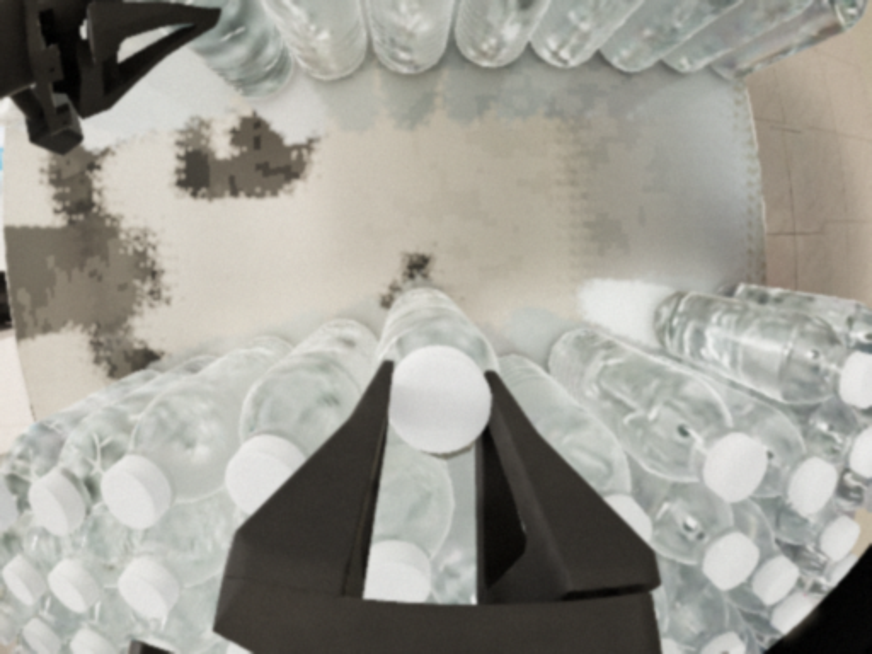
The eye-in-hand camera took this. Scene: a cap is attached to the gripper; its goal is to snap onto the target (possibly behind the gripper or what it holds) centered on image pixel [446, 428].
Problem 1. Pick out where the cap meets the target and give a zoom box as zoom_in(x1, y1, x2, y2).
zoom_in(280, 260, 540, 520)
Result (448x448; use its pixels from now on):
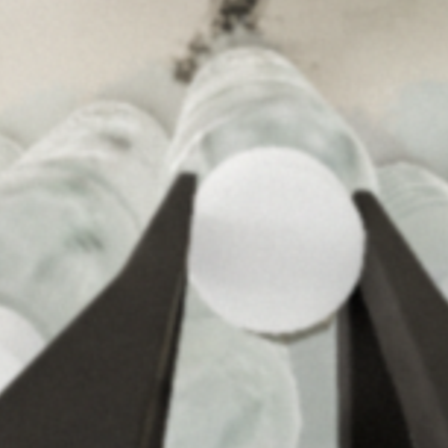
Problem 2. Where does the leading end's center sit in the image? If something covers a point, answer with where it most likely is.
(270, 227)
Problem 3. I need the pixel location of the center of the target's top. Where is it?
(287, 289)
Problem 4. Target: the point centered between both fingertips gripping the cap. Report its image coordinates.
(271, 204)
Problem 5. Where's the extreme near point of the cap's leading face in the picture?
(254, 147)
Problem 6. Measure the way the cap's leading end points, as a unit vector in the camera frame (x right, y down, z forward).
[-0.07, -0.13, 0.99]
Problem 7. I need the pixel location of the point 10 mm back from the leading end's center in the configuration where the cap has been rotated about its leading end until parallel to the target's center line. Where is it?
(274, 247)
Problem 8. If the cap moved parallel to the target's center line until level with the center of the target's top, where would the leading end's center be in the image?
(269, 220)
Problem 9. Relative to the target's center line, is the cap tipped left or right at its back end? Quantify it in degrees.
1° right
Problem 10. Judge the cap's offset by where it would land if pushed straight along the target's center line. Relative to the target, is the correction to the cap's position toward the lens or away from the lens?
Away from the lens
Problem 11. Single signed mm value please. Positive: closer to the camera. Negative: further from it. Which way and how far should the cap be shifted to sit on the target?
-13.8
